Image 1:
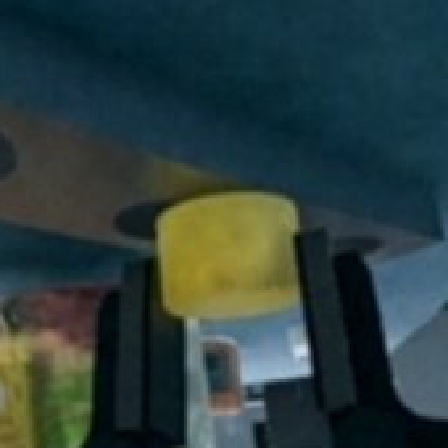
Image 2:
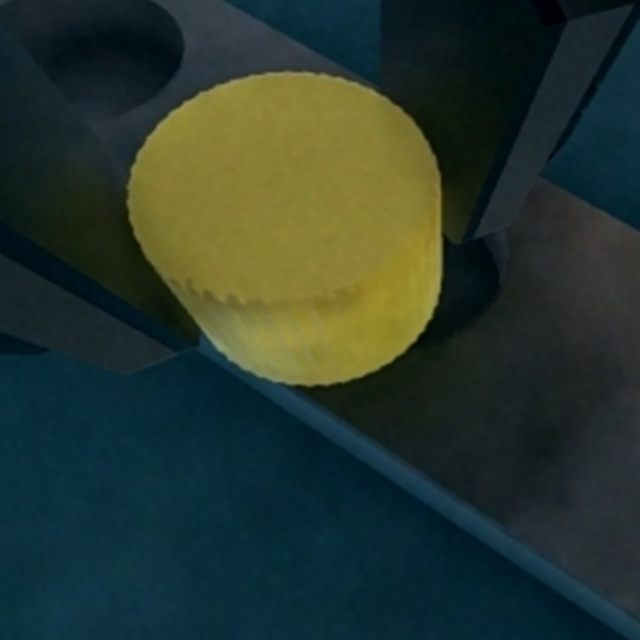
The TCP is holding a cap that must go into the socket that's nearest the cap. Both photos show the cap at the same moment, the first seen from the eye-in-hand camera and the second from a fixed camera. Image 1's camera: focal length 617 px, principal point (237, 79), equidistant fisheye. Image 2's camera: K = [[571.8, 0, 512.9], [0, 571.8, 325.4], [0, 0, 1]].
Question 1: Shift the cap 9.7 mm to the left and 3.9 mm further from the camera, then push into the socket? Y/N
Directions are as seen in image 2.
No. That move goes the wrong way. Move the cap 9.7 mm to the right and 3.9 mm further from the camera. Then guide it straight in.
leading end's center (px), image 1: (226, 217)
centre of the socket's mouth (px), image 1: (182, 221)
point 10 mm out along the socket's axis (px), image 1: (186, 264)
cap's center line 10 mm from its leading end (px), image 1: (231, 261)
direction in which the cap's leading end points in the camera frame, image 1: [-0.11, -0.85, 0.52]
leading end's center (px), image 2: (323, 276)
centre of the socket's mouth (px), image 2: (393, 244)
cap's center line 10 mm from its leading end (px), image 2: (307, 230)
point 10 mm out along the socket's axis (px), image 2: (388, 197)
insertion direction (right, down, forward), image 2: [-0.12, 0.45, 0.89]
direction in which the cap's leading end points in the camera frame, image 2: [-0.12, 0.44, 0.89]
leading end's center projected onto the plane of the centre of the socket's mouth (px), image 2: (324, 282)
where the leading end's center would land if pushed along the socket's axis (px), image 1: (226, 211)
